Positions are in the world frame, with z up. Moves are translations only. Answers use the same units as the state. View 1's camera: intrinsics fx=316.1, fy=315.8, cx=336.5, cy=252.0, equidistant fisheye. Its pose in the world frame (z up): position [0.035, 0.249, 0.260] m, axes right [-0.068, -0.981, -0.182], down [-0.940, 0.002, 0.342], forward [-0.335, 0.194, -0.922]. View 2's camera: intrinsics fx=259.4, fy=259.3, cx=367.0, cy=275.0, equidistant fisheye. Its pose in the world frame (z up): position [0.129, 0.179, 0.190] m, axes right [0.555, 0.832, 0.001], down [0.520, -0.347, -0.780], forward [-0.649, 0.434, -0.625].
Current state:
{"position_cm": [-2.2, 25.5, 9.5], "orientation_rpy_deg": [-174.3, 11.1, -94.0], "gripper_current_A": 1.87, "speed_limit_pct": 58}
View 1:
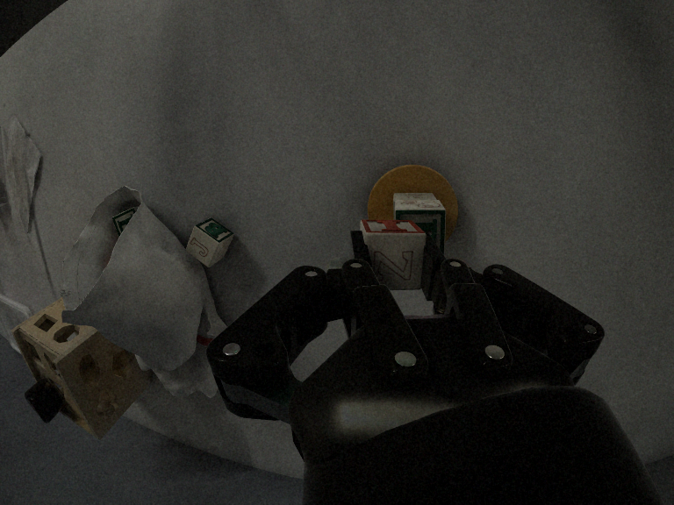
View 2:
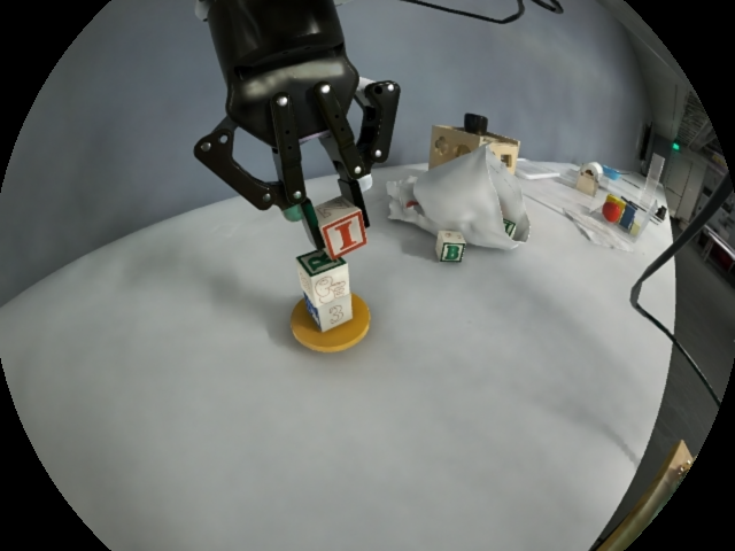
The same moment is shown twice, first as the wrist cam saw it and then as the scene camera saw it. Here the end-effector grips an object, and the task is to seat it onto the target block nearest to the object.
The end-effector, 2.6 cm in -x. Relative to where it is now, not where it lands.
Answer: [-2.6, 0.0, 0.0]
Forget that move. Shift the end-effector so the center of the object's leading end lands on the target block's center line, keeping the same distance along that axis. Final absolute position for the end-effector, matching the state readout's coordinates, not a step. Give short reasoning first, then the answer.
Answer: Now at [-2.2, 25.5, 9.5]
Move by [0.5, -2.1, 0.0]
x: -2.2 + 0.5 = -1.7
y: 25.5 - 2.1 = 23.4
z: 9.5 + 0.0 = 9.5
So: [-1.7, 23.4, 9.5]
